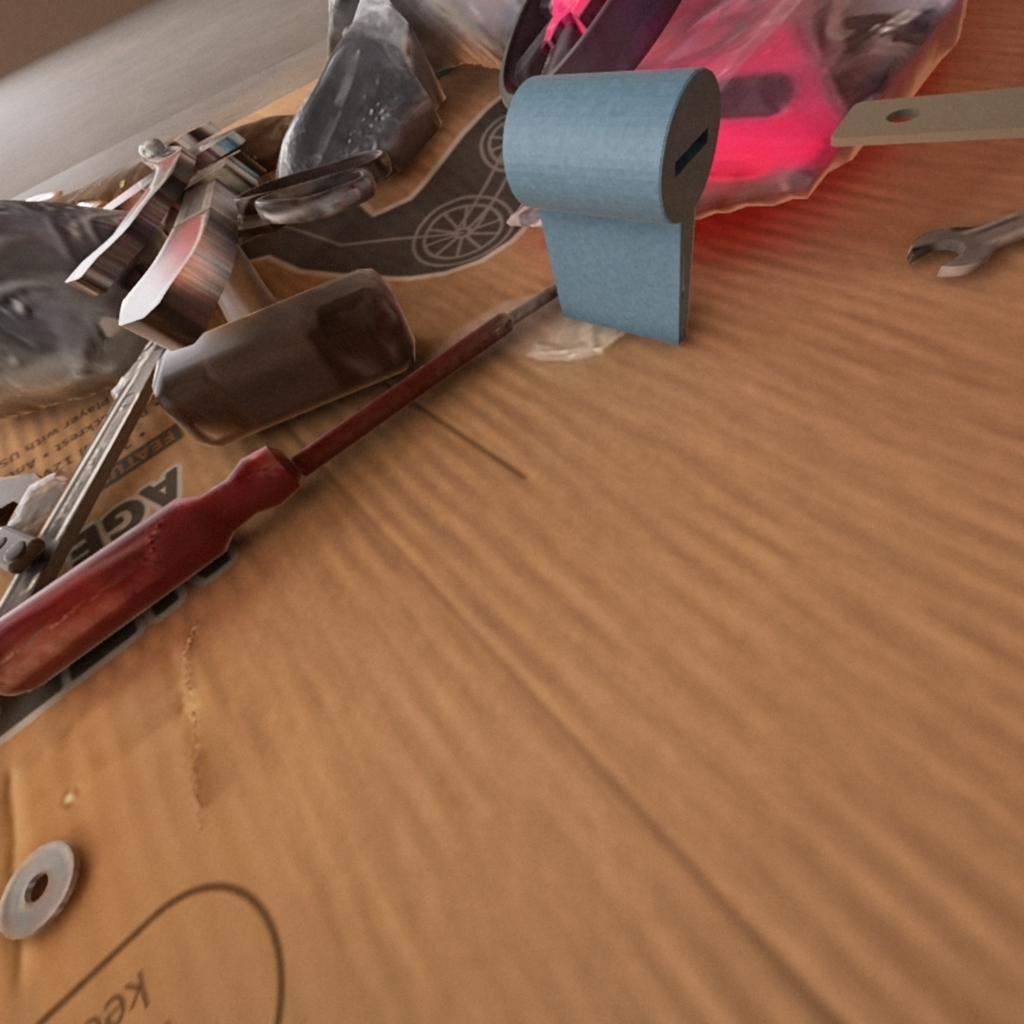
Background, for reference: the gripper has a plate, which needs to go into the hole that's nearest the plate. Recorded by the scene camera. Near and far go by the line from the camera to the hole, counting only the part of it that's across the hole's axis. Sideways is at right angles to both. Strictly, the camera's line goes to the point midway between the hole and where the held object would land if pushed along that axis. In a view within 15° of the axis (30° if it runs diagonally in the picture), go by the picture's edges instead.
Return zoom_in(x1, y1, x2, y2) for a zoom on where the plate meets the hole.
zoom_in(454, 0, 1024, 570)
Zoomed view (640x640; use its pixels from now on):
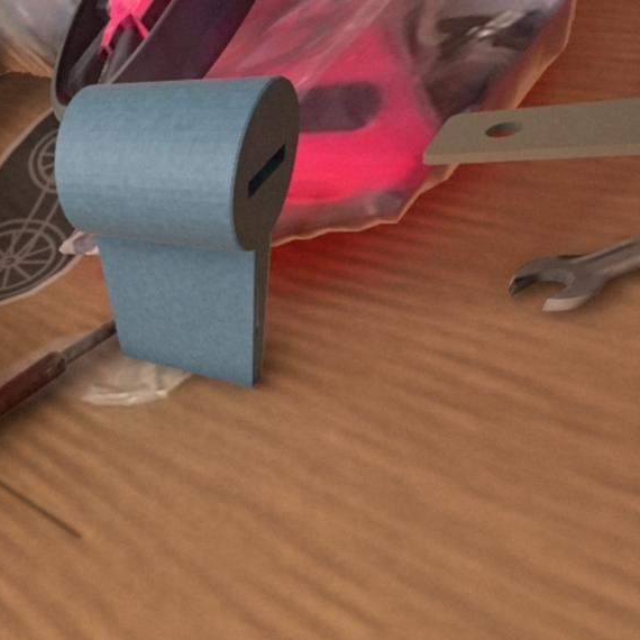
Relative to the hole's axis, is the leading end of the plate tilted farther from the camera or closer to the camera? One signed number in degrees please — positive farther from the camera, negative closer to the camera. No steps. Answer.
1
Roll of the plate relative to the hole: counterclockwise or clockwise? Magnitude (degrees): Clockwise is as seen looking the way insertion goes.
0°
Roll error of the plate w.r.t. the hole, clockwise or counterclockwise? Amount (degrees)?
0°
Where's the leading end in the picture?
[435, 139]
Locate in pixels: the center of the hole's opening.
[267, 170]
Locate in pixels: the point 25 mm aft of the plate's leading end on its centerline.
[601, 127]
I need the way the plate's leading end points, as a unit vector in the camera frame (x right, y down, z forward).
[-0.76, -0.35, 0.55]
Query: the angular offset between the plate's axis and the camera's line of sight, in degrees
77°
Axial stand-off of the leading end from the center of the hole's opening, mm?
32.9 mm
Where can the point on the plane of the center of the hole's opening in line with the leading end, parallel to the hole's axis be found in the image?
[273, 138]
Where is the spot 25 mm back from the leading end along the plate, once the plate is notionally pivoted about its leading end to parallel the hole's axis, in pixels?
[596, 140]
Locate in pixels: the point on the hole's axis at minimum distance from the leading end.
[423, 176]
